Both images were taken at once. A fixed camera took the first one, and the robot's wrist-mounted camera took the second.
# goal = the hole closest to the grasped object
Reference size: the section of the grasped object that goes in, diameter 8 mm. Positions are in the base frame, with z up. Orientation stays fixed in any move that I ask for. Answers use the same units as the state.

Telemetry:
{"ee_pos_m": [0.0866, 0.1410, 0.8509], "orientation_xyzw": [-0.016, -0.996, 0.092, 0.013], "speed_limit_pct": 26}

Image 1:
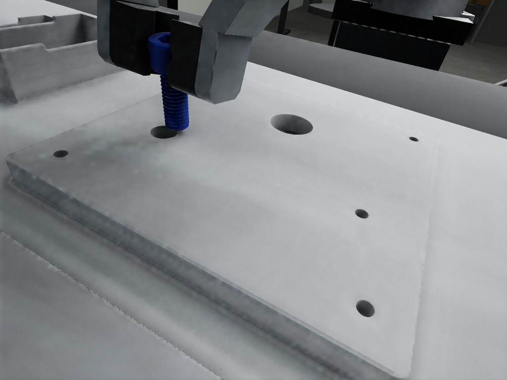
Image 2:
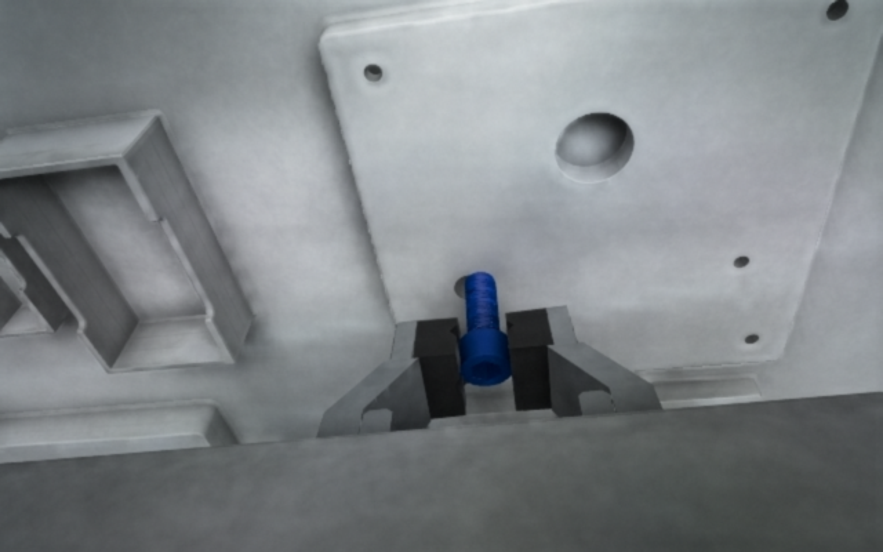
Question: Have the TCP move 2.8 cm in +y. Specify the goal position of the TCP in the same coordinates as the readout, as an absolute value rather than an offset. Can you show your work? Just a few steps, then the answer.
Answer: Now at [0.0866, 0.1410, 0.8509]
Move by [0.0000, 0.0280, 0.0000]
x: 0.0866 + 0.0000 = 0.0866
y: 0.1410 + 0.0280 = 0.1690
z: 0.8509 + 0.0000 = 0.8509
Answer: [0.0866, 0.1690, 0.8509]
